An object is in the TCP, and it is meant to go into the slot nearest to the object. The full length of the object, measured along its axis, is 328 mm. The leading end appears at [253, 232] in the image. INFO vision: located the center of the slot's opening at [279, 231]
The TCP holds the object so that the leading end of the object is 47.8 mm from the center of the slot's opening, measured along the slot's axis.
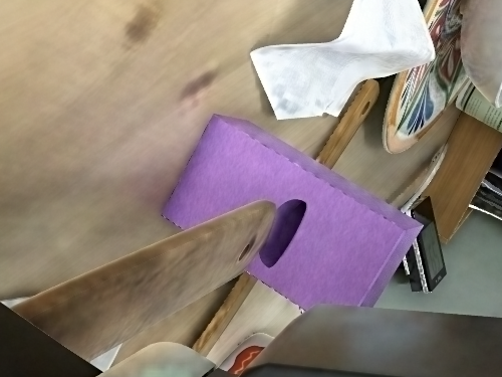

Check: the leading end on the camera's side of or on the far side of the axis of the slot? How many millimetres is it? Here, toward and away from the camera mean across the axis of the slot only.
8 mm to the camera's side
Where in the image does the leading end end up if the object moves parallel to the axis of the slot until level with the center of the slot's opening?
[298, 225]
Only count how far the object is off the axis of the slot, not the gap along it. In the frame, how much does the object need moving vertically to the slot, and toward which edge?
1 mm, toward the bottom edge
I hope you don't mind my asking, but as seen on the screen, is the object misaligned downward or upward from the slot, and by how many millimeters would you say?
Upward, 1 mm
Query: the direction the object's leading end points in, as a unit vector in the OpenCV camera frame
[0.34, -0.17, 0.92]
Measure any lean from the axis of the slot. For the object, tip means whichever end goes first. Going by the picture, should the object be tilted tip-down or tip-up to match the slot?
tip-down
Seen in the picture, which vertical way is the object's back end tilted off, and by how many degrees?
Down, 5.5°
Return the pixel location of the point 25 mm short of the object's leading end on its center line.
[228, 244]
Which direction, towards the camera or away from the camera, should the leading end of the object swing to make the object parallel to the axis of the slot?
Towards
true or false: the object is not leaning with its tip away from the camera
false
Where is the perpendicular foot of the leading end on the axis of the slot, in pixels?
[233, 238]
